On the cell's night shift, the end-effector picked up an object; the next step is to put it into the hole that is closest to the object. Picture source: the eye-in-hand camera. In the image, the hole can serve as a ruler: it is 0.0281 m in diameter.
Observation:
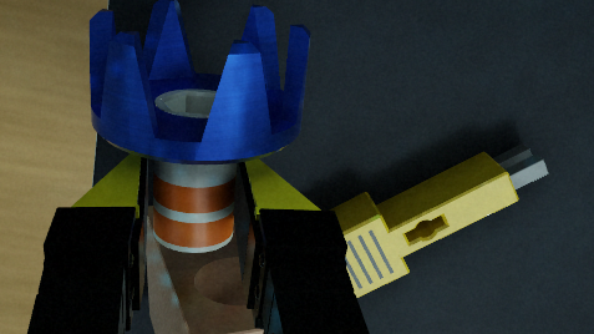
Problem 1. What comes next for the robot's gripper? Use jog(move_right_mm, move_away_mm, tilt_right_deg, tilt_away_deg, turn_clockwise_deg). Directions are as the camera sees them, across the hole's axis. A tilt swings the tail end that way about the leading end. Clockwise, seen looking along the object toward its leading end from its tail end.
jog(13.9, 1.8, -3, 1, 0)
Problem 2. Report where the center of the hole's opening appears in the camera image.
(238, 279)
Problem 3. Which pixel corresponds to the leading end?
(193, 232)
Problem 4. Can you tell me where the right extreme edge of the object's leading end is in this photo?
(232, 234)
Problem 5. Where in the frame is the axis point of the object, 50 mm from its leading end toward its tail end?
(198, 71)
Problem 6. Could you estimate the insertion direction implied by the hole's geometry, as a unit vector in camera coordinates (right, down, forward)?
[0.00, 0.91, 0.41]
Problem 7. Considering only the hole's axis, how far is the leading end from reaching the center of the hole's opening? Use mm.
18.0 mm
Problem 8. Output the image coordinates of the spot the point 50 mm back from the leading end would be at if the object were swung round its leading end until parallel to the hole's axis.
(188, 70)
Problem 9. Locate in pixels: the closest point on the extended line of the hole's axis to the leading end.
(239, 229)
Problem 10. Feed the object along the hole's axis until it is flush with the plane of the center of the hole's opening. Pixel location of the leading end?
(194, 283)
